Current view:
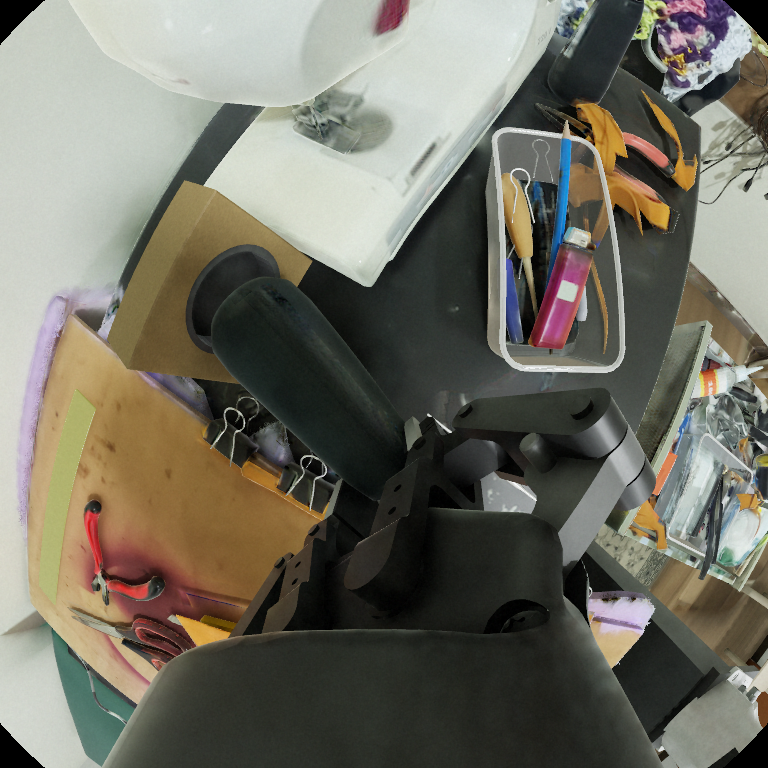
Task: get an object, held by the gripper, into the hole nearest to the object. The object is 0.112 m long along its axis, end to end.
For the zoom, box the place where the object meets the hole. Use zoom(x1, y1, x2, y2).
zoom(70, 90, 490, 510)
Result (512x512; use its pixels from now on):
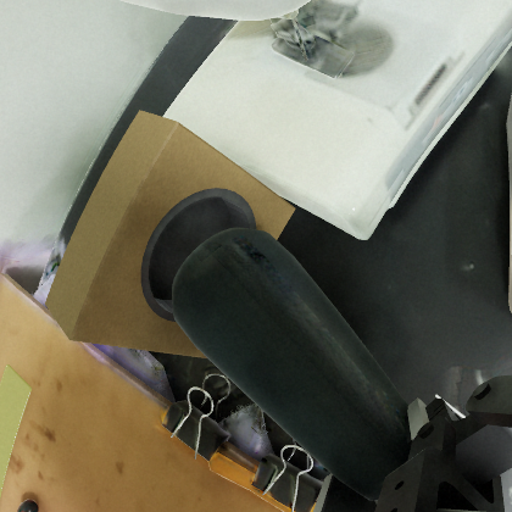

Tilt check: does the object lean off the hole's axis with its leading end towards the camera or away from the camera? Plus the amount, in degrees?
Towards, 16°

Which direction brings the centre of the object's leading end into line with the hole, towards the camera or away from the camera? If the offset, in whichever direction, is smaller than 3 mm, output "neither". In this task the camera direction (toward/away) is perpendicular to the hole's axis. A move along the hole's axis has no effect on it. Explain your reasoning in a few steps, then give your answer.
Leading end at [211, 265], hole at [202, 257]
Gap along the axis ≈ 6.9 mm
Pushed straight in, it lands at [202, 258]
Its miss has a component of 0.2 px towards the camera
Scale that way ≈ 1.68 px/mm
Offset = 0.2 / 1.68 = 0.1 mm
=> neither

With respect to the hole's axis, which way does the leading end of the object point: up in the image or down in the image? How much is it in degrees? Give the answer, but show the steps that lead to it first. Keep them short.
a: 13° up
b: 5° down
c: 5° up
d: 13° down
Leading end at [211, 265]
50 mm back along its center line: [291, 354]
If it were straight, that would be at [298, 323]
The difference has a component of 30.8 px down in the image
At about 2.78 px/mm, that's 30.8 / 2.78 = 11.1 mm
Its tail end leans asin(11.1 / 50) = 13° that way, so its leading end points up in the image
=> a
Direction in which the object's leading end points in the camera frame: [-0.69, -0.72, 0.05]
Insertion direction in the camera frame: [-0.80, -0.51, 0.32]
